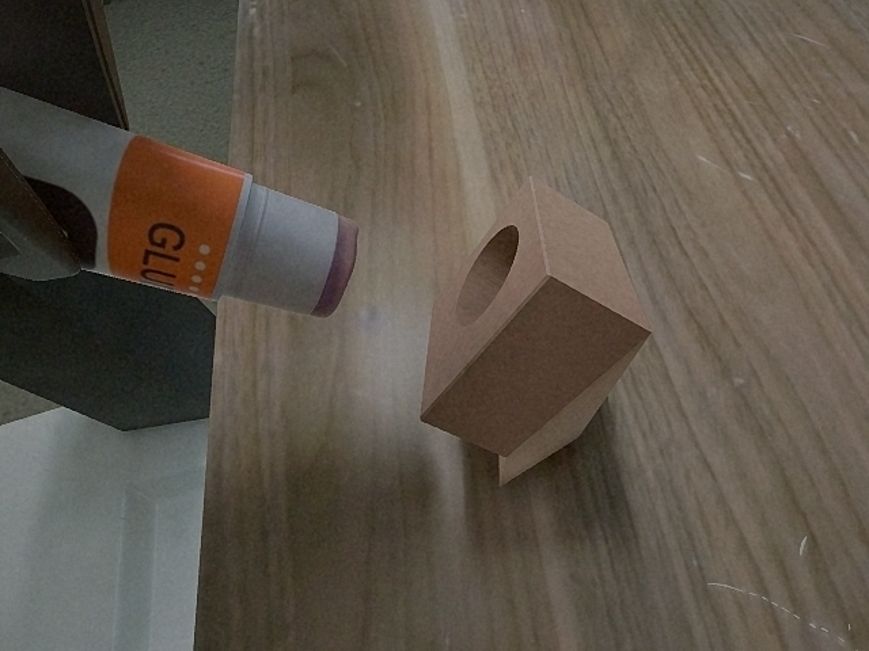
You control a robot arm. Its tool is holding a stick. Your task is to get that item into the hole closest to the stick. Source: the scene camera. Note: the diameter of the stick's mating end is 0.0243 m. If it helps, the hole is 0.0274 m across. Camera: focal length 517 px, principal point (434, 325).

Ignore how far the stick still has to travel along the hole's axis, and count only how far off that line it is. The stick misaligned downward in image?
Yes
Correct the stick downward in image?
No
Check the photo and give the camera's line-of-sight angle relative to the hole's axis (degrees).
72°
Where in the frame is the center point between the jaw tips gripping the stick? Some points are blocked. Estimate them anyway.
(89, 197)
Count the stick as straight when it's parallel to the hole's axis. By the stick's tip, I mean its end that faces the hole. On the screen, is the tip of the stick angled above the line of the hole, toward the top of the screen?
Yes
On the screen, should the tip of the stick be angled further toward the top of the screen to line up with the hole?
No
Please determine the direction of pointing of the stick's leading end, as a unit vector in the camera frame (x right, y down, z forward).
[0.88, 0.24, 0.42]
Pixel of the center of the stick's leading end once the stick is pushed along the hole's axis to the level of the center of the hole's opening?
(457, 327)
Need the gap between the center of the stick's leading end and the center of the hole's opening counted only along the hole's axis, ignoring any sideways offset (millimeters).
30.6 mm
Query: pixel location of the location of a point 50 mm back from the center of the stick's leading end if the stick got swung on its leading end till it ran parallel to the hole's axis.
(119, 158)
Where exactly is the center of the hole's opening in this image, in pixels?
(485, 275)
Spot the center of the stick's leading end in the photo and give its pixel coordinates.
(343, 270)
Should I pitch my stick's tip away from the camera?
No.
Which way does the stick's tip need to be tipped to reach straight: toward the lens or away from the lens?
Toward the lens, by 10°.
